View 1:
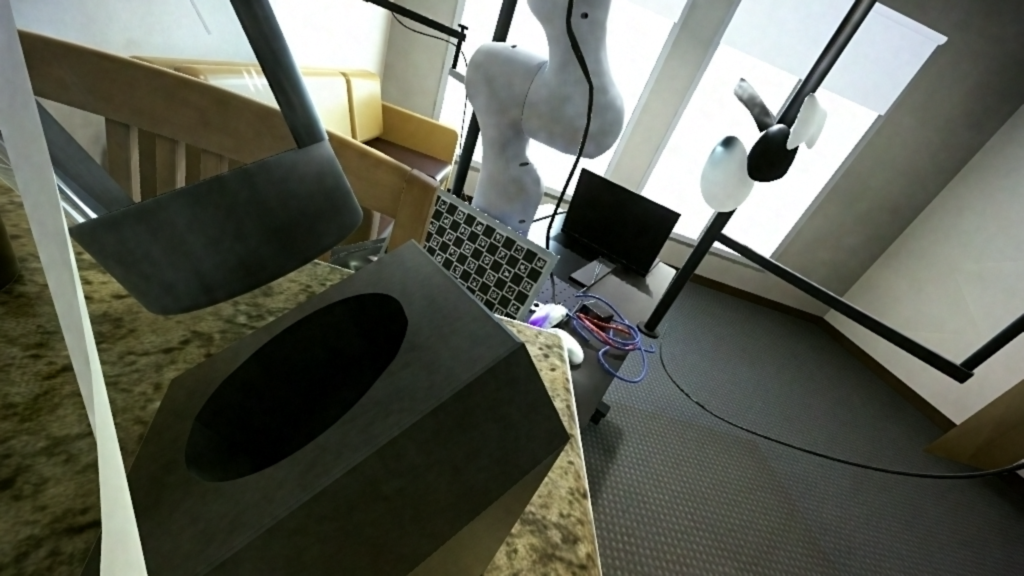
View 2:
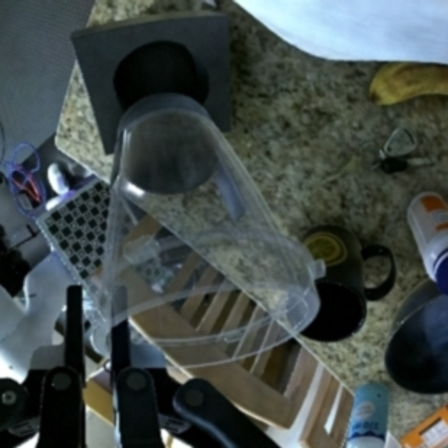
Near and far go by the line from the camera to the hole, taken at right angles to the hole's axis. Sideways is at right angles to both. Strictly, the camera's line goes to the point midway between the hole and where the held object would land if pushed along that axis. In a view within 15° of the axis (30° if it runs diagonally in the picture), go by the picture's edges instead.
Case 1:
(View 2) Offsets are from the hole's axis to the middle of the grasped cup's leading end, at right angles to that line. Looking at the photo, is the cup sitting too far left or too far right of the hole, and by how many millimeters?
Too far left, 19 mm
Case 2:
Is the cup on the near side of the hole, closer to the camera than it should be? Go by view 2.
No
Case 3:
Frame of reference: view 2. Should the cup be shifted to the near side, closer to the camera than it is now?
Yes
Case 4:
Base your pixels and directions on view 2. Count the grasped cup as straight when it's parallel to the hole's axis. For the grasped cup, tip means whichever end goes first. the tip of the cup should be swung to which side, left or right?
left
